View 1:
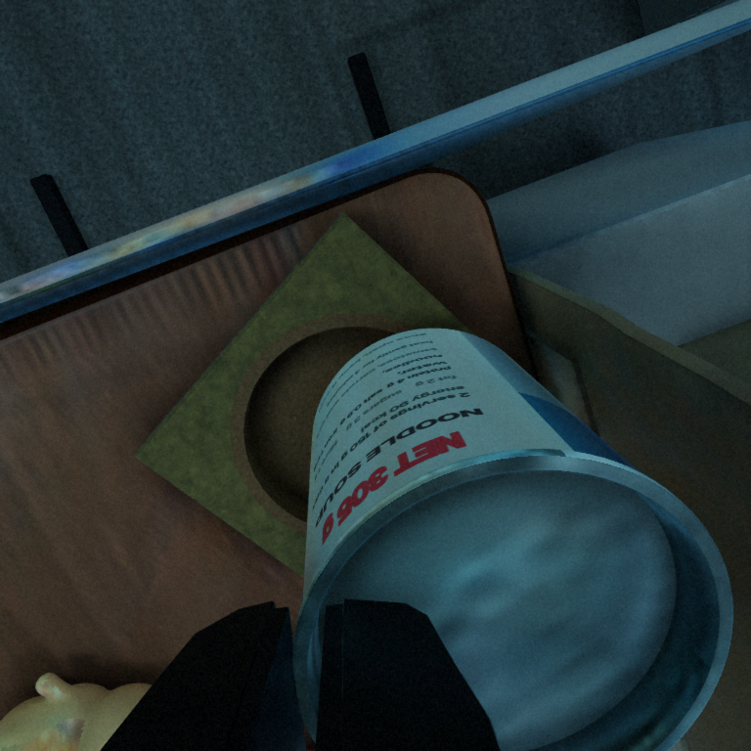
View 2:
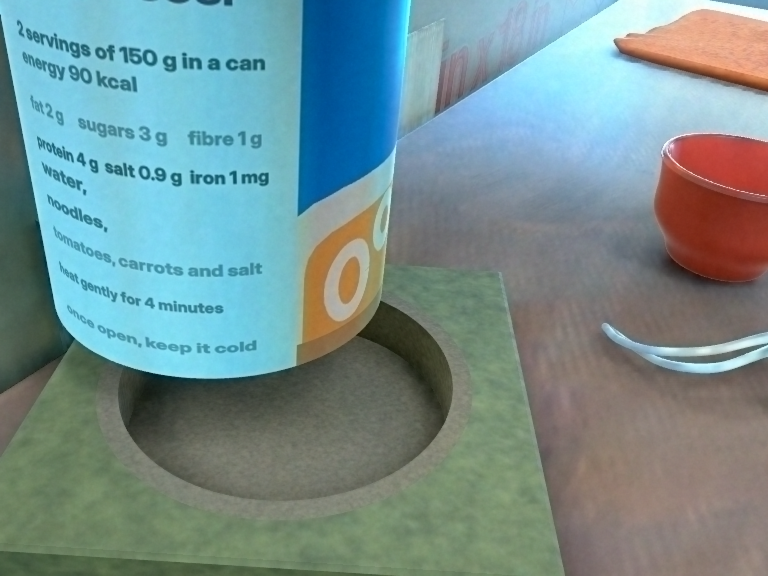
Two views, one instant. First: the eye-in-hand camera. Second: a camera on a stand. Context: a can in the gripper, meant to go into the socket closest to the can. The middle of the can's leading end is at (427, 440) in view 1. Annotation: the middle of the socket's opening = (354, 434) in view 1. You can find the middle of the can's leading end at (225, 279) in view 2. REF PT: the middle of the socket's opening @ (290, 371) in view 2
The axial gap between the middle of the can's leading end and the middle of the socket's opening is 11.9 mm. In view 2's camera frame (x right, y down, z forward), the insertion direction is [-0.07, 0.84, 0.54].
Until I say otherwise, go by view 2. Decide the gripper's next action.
Move the can 12 mm right and 15 mm towards the camera. Then push it straight in.
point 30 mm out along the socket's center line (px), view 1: (360, 480)
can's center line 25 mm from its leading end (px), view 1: (445, 484)
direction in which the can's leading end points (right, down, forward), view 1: [-0.08, -0.29, 0.95]
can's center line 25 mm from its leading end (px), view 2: (220, 161)
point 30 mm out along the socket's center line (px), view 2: (289, 235)
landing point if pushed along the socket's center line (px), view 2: (228, 327)
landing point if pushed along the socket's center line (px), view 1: (421, 425)
